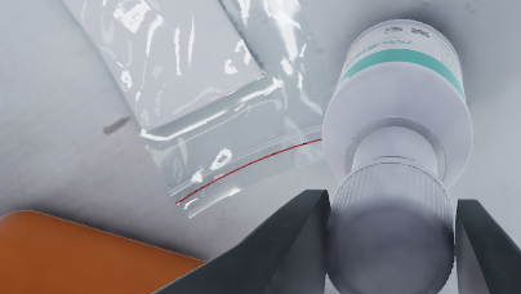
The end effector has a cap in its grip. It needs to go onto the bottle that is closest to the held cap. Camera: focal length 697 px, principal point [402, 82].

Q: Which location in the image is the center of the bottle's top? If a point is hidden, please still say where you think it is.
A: [392, 197]
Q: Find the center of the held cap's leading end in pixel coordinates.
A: [391, 213]
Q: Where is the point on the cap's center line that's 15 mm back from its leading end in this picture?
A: [389, 245]
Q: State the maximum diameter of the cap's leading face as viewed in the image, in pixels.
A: 121
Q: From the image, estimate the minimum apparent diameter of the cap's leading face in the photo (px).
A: 111
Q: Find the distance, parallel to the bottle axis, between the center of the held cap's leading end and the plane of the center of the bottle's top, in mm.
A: 12.8 mm
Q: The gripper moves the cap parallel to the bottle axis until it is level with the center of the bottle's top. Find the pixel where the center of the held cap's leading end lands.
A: [393, 187]
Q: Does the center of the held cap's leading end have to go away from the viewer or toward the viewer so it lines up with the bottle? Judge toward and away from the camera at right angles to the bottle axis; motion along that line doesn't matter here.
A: Away
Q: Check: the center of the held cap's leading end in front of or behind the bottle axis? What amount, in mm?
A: 2.6 mm in front
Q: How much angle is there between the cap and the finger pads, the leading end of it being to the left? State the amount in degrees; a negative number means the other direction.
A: 0
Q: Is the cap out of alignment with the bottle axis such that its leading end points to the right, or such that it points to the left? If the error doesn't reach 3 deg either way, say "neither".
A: neither
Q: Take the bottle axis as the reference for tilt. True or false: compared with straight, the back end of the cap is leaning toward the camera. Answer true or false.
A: true
